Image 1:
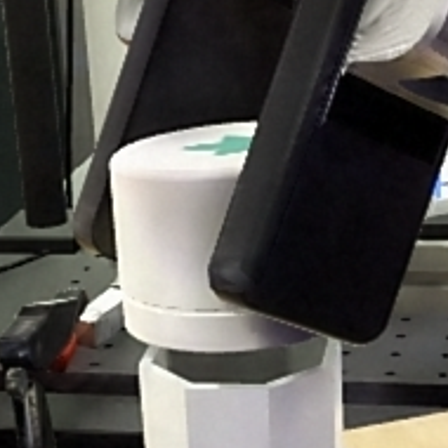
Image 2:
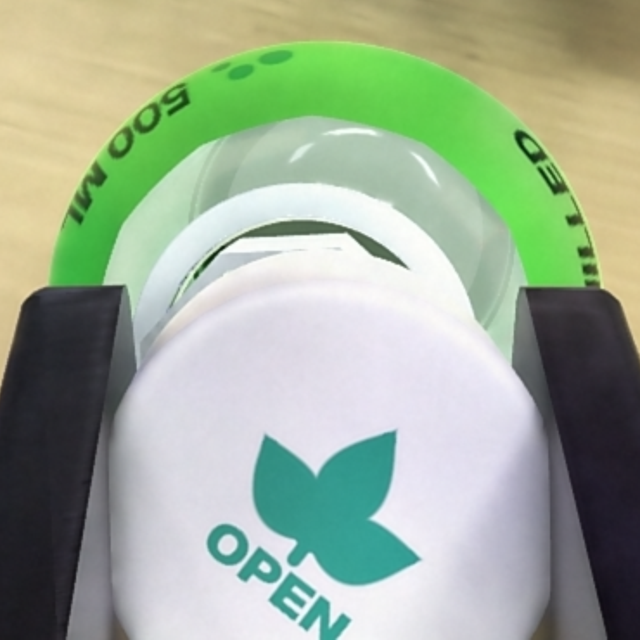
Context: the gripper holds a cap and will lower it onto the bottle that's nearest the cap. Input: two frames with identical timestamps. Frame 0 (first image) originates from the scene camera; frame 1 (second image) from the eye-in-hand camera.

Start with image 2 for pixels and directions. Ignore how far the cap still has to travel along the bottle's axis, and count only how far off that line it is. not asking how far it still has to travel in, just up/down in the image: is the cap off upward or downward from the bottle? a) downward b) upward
a
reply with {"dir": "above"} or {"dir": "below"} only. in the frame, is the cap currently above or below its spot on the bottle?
{"dir": "below"}
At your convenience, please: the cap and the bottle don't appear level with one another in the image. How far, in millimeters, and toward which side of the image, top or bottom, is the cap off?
Toward the bottom, 3.0 mm
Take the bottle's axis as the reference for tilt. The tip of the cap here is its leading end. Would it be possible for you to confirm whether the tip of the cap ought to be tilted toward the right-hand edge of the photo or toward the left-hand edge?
It ought to be tilted toward the right-hand edge.
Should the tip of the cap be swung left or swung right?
It should be swung right.
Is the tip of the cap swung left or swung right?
It's swung left.
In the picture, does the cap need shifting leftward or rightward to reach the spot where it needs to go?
It needs shifting leftward.
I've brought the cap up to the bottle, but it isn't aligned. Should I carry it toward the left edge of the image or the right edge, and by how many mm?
The left edge, 2.8 mm
